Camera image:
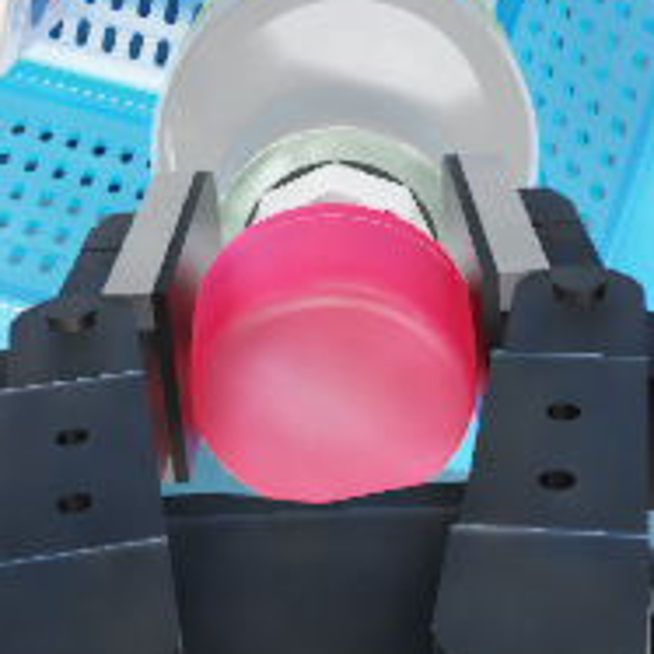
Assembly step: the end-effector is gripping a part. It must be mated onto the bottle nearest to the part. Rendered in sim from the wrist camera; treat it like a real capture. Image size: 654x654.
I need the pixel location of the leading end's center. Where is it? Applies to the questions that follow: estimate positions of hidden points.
(332, 324)
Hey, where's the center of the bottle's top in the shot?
(338, 294)
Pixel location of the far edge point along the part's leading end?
(327, 437)
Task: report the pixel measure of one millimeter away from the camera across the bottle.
8.0
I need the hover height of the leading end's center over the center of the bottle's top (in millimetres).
10.2 mm
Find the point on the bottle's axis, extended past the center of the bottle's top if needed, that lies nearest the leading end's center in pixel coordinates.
(337, 326)
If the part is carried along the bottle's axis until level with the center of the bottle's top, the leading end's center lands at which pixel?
(334, 292)
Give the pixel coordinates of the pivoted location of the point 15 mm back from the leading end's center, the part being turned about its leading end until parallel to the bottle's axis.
(330, 378)
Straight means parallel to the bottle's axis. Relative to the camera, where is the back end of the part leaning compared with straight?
Away from the camera
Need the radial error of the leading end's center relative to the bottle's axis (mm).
0.6 mm
